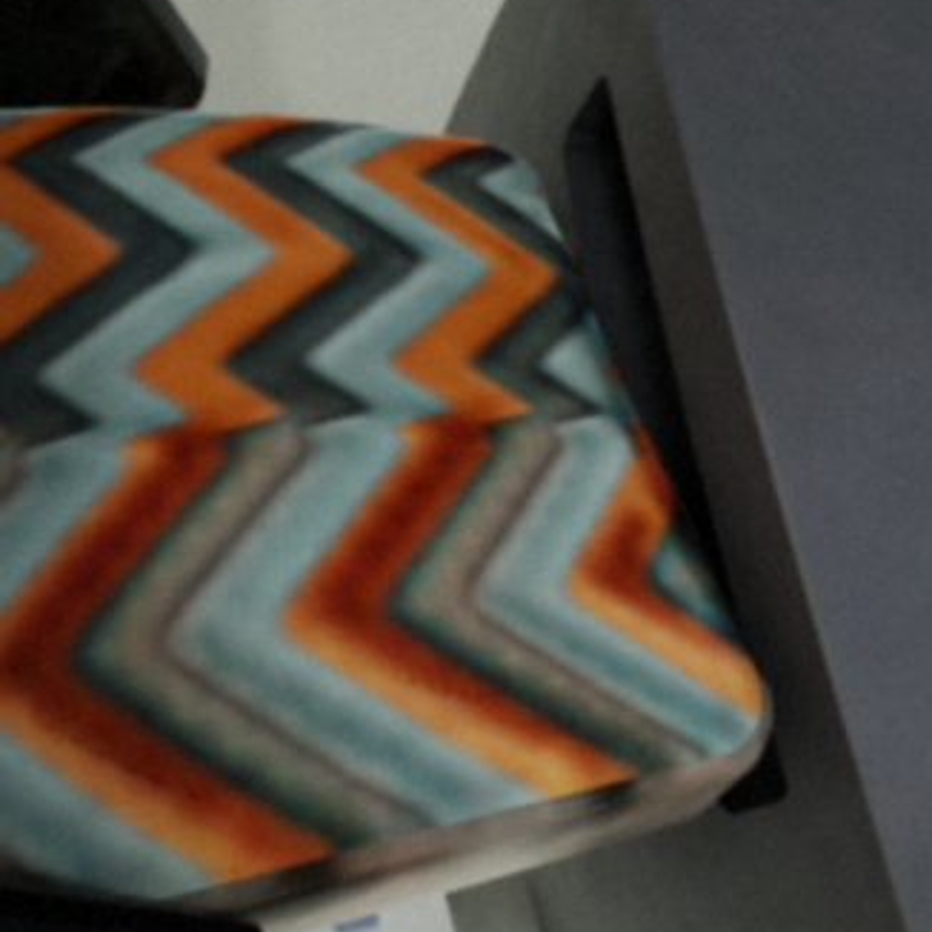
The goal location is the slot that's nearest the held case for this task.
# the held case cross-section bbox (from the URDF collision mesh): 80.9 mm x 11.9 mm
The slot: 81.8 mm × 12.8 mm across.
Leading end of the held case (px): [605, 414]
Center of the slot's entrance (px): [644, 401]
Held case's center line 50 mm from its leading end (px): [76, 430]
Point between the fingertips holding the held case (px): [178, 511]
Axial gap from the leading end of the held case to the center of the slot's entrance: 0.31 cm
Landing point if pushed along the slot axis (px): [632, 414]
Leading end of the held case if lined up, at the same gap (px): [616, 401]
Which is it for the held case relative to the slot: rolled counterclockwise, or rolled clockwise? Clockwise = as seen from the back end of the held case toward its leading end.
Counterclockwise
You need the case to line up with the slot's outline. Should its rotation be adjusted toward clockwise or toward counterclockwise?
It should be adjusted toward clockwise.
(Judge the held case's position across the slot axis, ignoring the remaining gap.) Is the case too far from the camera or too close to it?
Too far from the camera, by 2.6 mm.
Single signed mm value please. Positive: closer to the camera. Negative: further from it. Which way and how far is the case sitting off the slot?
-2.6
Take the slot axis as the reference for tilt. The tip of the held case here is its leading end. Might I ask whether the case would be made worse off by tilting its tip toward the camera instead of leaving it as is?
No
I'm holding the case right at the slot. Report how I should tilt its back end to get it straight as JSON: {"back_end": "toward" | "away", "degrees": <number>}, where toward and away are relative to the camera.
{"back_end": "away", "degrees": 6}
